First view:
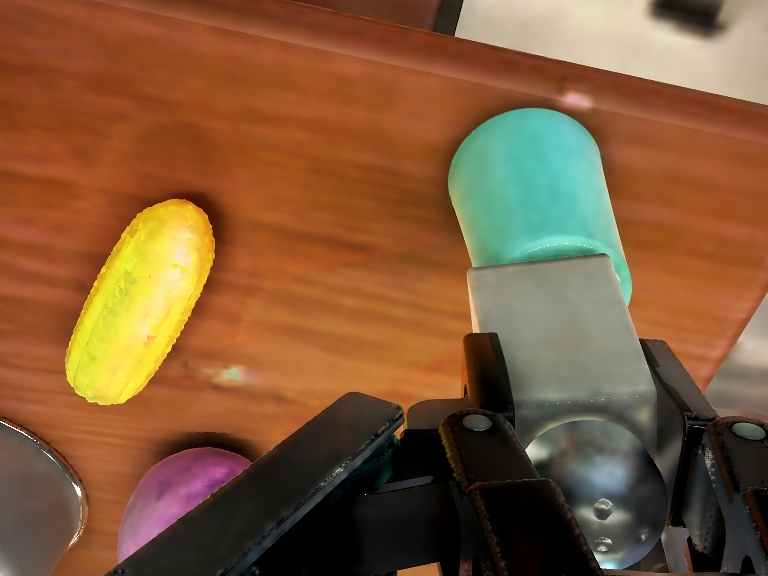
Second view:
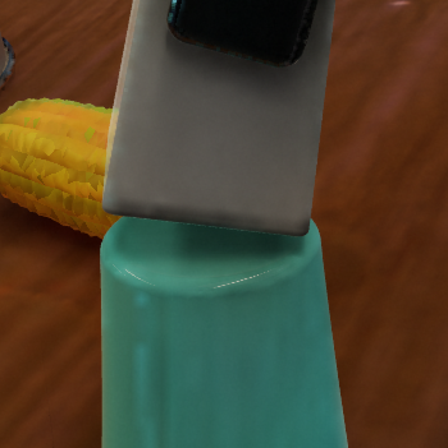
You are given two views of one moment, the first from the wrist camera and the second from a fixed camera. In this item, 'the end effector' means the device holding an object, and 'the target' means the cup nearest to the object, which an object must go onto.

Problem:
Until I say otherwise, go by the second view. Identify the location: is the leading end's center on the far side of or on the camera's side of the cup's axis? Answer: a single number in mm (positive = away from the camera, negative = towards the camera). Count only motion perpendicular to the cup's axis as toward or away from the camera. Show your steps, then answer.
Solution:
The second view: leading end at (203, 186), cup at (209, 233)
The first view: leading end at (540, 320), cup at (558, 301)
Let g be the gap along the axis, d the offset away from the second view's camera, and s the offset to the right in the second view
s ≈ -0.4 mm
In the second view it looks 8.3 mm out along the axis: 0.9 g + 0.45 d = 8.3
In the first view it looks -5.6 mm across the axis (right is positive): -0.98 d + 0.17 s = -5.6
Solving: g = 6.4 mm, d = 5.6 mm
=> 5.6

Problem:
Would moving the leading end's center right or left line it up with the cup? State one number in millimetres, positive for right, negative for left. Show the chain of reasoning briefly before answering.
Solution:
Leading end at (203, 186), cup at (209, 233)
Gap along the axis ≈ 6.5 mm
Pushed straight on, it lands at (205, 219)
Its miss has a component of 2.4 px left
Scale that way ≈ 5.72 px/mm
Offset = 2.4 / 5.72 = 0.4 mm
=> 0.4

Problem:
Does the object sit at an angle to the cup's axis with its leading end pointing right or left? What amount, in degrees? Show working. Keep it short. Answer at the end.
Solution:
Leading end at (203, 186)
20 mm back along its center line: (219, 79)
If it were straight, that would be at (195, 79)
The difference has a component of 23.8 px right
At about 5.9 px/mm, that's 23.8 / 5.9 = 4.0 mm
Its rear end leans asin(4.0 / 20) = 12° that way, so its leading end points left
=> 12° left

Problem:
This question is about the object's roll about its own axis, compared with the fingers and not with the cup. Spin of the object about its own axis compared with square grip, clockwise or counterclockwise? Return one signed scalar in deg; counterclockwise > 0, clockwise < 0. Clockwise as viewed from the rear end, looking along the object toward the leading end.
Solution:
8
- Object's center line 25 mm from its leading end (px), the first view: (555, 372)
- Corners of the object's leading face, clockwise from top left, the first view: (465, 266), (608, 250), (612, 372), (479, 385)
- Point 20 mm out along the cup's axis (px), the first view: (572, 351)
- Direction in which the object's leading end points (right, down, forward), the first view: [0.06, -0.42, 0.90]
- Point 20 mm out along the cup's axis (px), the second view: (201, 127)
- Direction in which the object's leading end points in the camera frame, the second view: [-0.12, 0.89, 0.44]
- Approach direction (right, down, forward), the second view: [0.08, 0.89, 0.45]
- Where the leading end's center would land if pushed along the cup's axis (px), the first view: (537, 305)
